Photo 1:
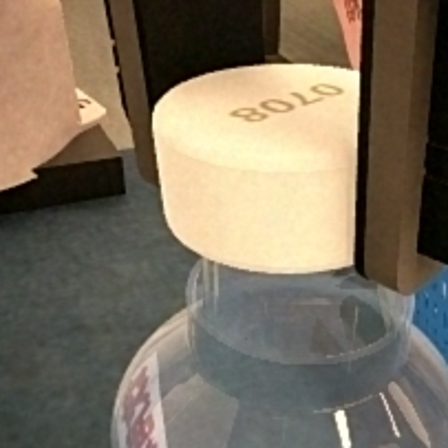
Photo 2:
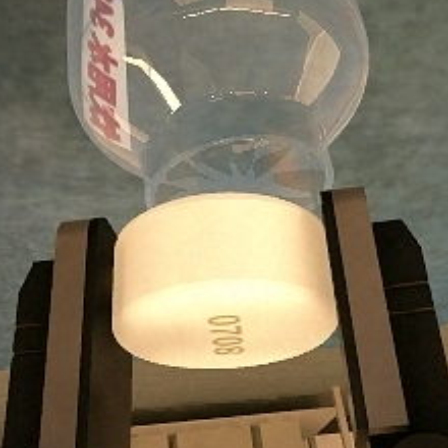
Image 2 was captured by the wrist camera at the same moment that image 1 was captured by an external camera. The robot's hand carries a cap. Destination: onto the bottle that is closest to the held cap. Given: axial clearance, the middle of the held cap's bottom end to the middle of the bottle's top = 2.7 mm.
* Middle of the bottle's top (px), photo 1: [306, 244]
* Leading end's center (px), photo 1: [293, 211]
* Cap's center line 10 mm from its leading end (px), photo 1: [291, 147]
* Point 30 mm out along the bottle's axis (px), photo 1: [321, 34]
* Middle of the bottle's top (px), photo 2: [247, 230]
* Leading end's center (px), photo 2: [221, 242]
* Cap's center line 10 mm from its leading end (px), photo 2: [224, 297]
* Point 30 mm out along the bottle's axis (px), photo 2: [276, 400]
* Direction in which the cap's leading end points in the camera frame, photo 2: [-0.06, -0.85, 0.52]
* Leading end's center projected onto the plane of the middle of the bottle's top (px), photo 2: [219, 229]
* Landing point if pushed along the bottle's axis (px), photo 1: [292, 226]

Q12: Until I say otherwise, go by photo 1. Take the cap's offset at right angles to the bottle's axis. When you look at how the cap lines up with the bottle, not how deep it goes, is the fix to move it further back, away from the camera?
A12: No

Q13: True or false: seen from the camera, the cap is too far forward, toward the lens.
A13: False

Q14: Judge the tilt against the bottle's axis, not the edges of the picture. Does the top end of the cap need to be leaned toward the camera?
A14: Yes

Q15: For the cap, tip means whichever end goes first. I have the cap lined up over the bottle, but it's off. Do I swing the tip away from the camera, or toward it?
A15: Away from the camera.

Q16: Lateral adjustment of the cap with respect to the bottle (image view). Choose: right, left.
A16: Right

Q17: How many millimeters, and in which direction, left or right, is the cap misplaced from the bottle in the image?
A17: 2.2 mm, left

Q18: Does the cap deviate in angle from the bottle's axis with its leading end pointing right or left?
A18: Right

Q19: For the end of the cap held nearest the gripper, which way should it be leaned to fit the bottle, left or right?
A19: right

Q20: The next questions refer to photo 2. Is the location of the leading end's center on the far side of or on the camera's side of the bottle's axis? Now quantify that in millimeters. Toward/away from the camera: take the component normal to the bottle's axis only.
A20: 1.8 mm to the camera's side

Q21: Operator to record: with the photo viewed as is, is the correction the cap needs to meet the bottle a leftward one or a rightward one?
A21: Rightward

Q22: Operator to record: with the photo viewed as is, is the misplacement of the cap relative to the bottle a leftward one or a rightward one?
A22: Leftward
